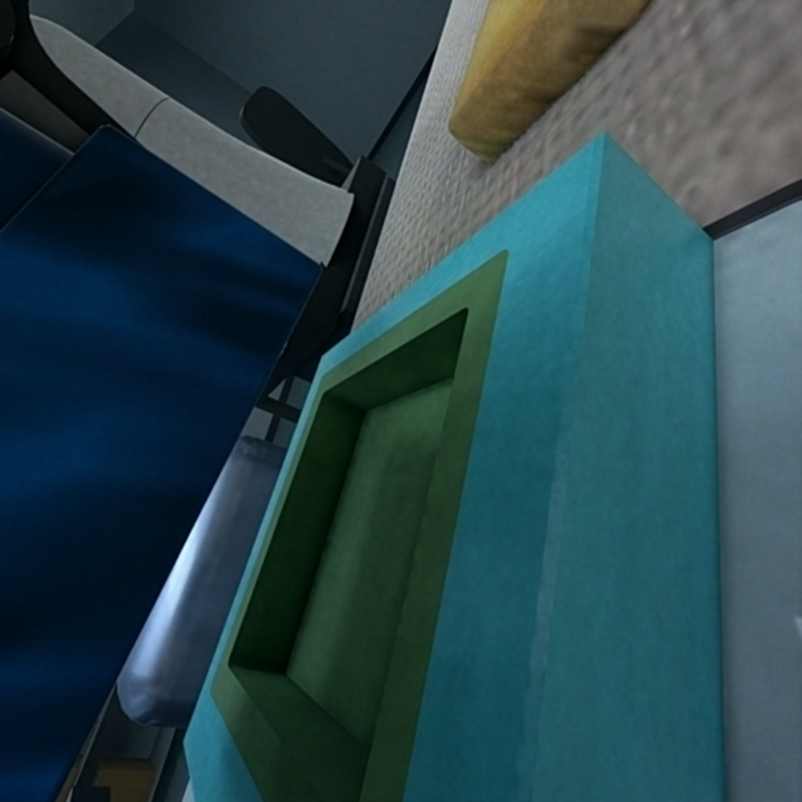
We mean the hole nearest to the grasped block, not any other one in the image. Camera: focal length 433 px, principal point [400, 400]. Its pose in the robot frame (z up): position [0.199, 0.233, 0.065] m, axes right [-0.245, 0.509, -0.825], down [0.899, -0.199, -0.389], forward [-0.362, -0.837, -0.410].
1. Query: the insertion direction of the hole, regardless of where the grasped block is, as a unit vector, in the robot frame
[0.00, 0.00, -1.00]
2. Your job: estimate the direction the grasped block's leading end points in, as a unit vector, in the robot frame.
[0.08, -0.01, -1.00]
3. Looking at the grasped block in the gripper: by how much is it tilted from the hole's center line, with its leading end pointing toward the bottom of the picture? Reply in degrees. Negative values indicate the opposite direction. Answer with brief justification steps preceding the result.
Leading end at [159, 536]
10 mm back along its center line: [85, 511]
If it were straight, that would be at [82, 517]
The difference has a component of 6.3 px toward the top of the picture
At about 8.16 px/mm, that's 6.3 / 8.16 = 0.8 mm
Its rear end leans asin(0.8 / 10) = 5° that way, so its leading end points toward the bottom of the picture
Answer: 5
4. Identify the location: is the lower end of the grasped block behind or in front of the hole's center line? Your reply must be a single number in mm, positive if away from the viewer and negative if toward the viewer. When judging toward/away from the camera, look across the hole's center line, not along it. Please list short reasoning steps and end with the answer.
Leading end at [159, 536], hole at [326, 517]
Gap along the axis ≈ 27.6 mm
Pushed straight in, it lands at [328, 578]
Its miss has a component of 19.6 px toward the viewer
Scale that way ≈ 2.02 px/mm
Offset = 19.6 / 2.02 = 9.7 mm
Answer: -9.7
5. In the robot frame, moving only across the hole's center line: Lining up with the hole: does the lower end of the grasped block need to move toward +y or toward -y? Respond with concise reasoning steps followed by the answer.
Move toward the bottom of the picture ≈ -10.1 mm, along [1.00, -0.02, 0.00]
Move away from the viewer ≈ 9.7 mm, along [-0.02, -1.00, 0.00]
y: -10.1 × -0.02 + 9.7 × -1.0 = -9.5 mm
Answer: -y
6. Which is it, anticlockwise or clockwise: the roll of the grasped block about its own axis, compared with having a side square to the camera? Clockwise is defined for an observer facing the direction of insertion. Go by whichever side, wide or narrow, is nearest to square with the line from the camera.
Clockwise
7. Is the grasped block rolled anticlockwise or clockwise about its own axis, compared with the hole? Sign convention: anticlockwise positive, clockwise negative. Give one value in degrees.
1
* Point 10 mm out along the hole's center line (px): [279, 502]
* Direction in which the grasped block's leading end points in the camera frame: [0.80, 0.46, 0.38]
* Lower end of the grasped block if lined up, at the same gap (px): [183, 472]
